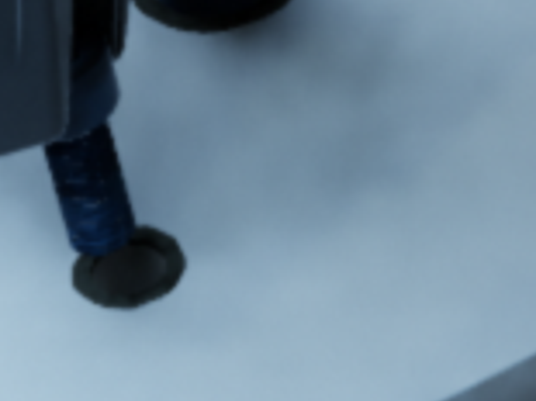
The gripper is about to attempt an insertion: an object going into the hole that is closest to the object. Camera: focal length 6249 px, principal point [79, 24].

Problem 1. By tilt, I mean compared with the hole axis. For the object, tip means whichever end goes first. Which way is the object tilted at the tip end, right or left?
Right
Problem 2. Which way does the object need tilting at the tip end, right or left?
Left
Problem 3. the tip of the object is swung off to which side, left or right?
right
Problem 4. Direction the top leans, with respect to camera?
Away from the camera.
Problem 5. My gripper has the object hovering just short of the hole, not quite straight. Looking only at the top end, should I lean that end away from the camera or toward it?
Toward the camera.
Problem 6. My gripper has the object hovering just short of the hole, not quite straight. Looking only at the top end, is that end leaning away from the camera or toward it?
Away from the camera.
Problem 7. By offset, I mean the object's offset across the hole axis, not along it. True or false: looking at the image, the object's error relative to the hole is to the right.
False
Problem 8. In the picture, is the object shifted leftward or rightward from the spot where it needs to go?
It's shifted leftward.
